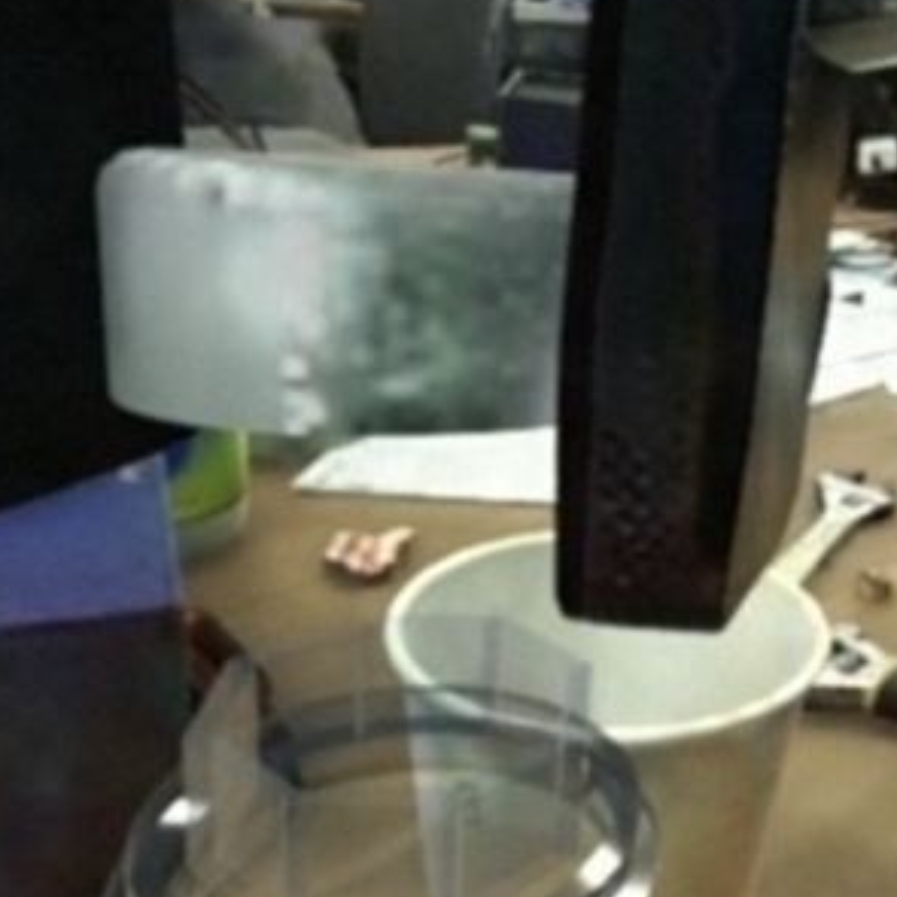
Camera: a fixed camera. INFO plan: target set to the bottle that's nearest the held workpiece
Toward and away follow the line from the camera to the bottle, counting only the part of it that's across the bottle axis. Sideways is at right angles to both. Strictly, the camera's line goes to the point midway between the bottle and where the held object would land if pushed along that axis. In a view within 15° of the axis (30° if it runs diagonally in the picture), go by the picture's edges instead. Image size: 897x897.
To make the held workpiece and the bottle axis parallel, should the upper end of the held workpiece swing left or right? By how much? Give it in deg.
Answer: right, 1 deg
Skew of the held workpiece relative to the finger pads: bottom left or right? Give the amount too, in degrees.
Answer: right, 1 deg
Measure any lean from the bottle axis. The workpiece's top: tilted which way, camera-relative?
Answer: Away from the camera.
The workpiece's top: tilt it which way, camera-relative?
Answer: Toward the camera.
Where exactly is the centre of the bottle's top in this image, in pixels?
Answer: [404, 697]
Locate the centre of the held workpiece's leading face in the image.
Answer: [404, 386]
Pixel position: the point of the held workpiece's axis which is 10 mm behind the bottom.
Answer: [404, 192]
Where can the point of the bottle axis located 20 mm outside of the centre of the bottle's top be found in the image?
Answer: [410, 357]
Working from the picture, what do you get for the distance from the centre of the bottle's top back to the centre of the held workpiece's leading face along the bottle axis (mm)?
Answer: 18.4 mm
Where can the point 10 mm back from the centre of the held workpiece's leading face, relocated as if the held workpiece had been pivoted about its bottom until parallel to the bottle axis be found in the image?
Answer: [407, 196]
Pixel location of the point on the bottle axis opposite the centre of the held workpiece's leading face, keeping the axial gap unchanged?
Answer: [410, 386]
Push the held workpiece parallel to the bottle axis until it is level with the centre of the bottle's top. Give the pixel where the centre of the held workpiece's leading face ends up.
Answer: [399, 698]
